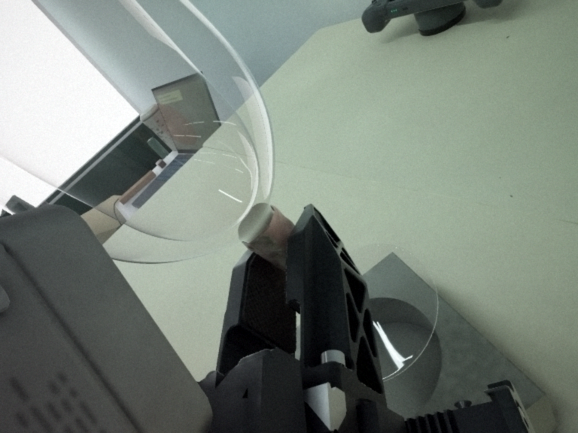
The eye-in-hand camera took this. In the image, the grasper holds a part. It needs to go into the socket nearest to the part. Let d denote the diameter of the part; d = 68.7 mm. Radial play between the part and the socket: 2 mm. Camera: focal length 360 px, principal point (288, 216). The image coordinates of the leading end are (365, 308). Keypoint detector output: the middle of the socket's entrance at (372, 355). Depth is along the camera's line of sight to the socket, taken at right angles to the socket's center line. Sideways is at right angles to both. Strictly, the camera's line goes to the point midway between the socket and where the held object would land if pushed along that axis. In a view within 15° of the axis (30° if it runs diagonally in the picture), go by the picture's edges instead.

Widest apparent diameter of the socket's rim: 134 px
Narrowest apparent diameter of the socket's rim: 123 px
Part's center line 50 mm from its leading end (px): (302, 259)
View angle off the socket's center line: 31.6°
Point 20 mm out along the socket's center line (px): (358, 339)
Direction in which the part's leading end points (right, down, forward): [0.62, 0.53, 0.58]
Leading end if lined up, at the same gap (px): (338, 318)
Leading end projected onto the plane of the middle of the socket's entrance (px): (397, 347)
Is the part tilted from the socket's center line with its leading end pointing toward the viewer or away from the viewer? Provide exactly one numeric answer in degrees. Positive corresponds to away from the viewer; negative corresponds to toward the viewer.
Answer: 0.7
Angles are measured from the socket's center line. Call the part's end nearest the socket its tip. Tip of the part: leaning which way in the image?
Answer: Right
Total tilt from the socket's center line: 8.3°
